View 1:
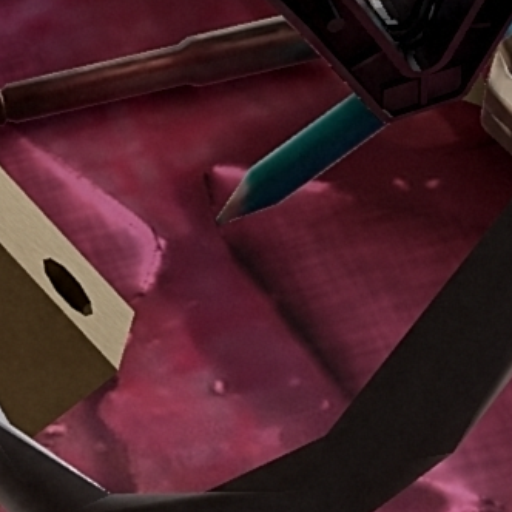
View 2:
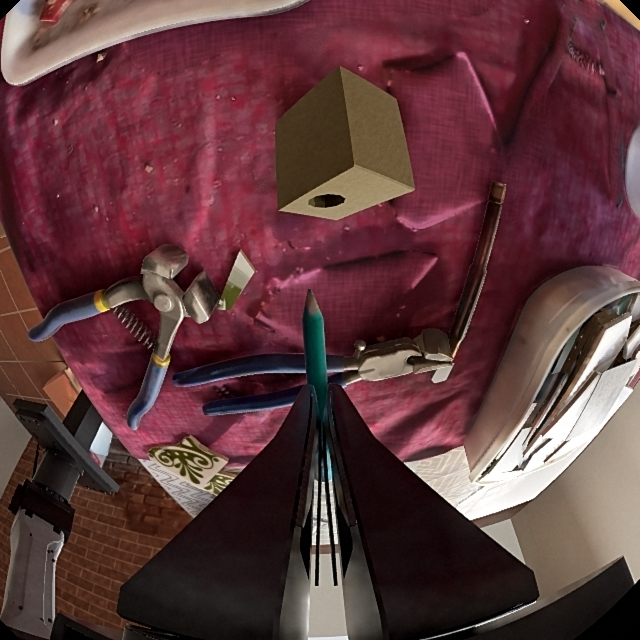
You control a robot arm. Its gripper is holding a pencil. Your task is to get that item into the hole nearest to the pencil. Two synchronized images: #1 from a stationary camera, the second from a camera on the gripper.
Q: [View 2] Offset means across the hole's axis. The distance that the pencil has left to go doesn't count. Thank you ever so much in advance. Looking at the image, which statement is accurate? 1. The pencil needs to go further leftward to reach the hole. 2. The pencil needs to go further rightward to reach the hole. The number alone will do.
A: 2
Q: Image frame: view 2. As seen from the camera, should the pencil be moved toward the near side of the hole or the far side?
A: near
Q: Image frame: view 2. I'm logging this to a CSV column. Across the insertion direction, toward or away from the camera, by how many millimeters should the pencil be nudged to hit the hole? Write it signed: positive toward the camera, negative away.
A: 1.8
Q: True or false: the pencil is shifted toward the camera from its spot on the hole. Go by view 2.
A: False
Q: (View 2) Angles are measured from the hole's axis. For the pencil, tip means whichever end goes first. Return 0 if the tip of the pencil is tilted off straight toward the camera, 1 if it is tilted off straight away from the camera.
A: 0
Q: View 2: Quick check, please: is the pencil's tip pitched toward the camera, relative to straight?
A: Yes
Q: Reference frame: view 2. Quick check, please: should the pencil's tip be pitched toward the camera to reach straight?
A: No
